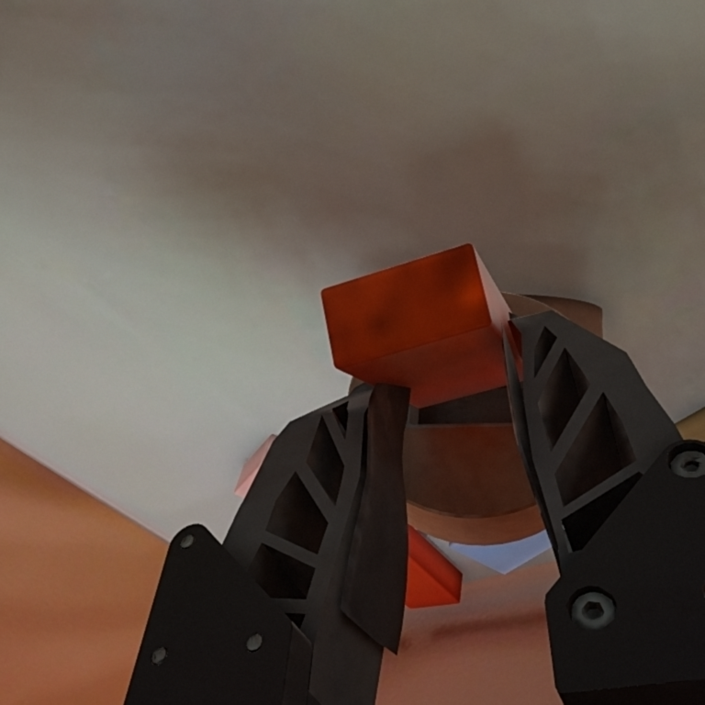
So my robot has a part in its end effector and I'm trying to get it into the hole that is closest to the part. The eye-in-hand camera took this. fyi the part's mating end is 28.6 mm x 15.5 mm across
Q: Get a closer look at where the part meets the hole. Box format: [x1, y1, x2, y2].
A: [230, 130, 650, 550]
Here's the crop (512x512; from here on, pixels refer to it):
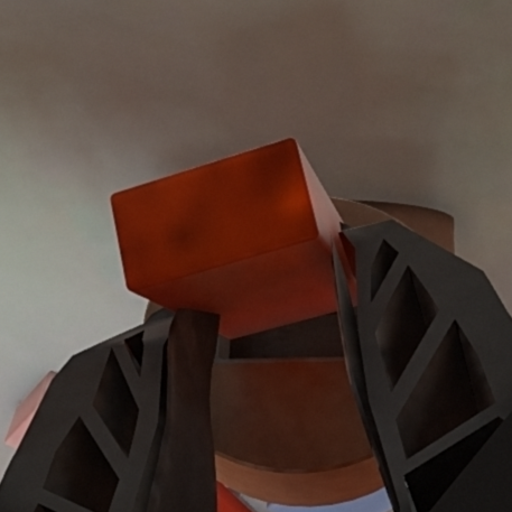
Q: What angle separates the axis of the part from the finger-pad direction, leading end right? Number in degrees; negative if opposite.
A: -1
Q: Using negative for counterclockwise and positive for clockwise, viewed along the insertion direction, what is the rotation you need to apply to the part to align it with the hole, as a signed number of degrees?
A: +12°
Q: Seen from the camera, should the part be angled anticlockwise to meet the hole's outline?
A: No
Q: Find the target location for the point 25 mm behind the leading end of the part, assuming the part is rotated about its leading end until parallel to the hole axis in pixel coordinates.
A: (276, 213)
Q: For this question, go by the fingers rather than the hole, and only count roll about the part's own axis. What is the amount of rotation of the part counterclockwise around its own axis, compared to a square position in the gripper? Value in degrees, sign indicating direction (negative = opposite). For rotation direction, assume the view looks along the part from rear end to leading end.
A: 3
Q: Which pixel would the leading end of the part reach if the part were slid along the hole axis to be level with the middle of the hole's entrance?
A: (291, 296)
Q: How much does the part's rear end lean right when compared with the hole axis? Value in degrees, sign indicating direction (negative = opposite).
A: -8
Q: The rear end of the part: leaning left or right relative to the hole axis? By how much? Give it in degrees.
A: 8° left
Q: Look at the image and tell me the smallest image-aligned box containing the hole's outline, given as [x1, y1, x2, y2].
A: [218, 282, 374, 359]
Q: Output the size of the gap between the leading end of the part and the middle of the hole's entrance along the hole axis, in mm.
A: 3.7
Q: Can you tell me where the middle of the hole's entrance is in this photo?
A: (295, 320)
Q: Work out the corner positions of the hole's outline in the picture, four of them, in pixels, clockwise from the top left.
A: (223, 286), (372, 282), (374, 358), (218, 359)
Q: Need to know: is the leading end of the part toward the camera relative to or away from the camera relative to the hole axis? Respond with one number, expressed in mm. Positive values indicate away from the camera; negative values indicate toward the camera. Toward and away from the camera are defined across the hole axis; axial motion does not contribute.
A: 5.9
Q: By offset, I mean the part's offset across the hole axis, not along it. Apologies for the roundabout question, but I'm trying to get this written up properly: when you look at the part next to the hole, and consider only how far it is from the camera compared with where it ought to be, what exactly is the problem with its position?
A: It's too far from the camera
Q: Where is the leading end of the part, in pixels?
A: (289, 286)
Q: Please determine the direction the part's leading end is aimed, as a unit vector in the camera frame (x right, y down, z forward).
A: [0.33, 0.20, 0.92]
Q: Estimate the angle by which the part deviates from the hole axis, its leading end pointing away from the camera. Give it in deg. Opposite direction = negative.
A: 20
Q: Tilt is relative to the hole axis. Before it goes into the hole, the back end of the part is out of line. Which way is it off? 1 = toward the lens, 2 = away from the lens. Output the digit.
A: 1
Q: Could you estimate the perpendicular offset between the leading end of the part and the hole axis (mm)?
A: 5.9
